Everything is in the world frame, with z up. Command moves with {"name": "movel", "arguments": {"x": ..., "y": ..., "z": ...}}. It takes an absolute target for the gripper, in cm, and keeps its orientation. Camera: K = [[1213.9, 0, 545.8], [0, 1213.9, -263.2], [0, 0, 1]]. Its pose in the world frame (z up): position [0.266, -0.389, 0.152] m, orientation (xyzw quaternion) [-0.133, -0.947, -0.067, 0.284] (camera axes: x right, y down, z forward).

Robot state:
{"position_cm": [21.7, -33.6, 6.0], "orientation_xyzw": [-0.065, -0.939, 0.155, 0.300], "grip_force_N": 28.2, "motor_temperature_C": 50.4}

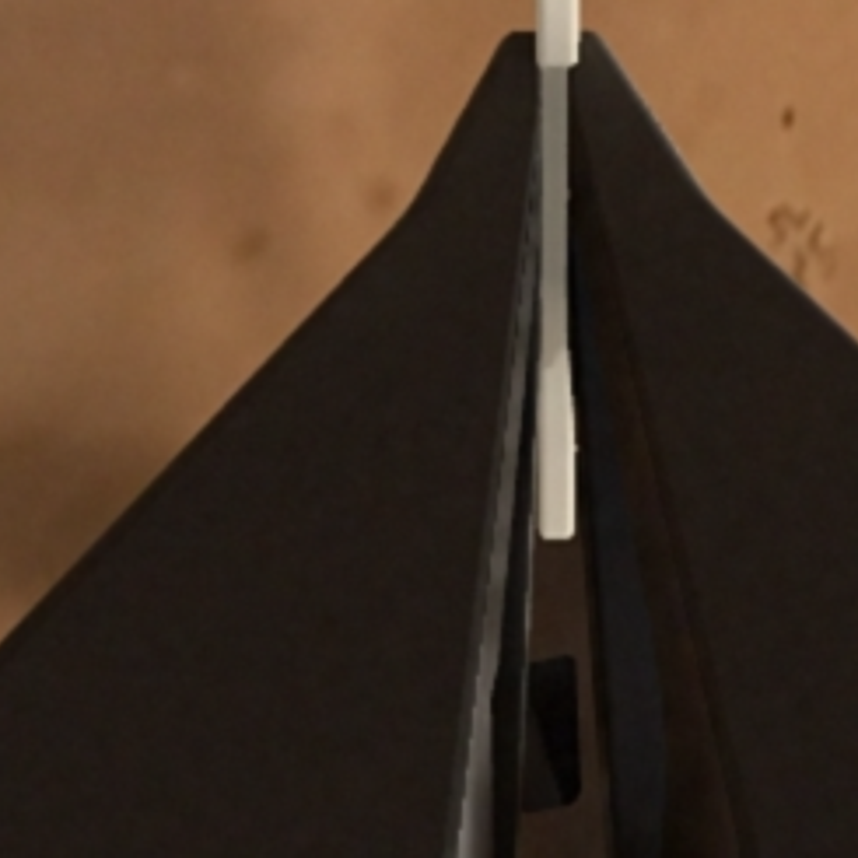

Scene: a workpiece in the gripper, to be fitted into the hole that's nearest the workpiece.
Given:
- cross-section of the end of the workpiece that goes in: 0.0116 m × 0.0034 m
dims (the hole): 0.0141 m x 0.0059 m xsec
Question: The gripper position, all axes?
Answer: [21.7, -33.6, 6.0]
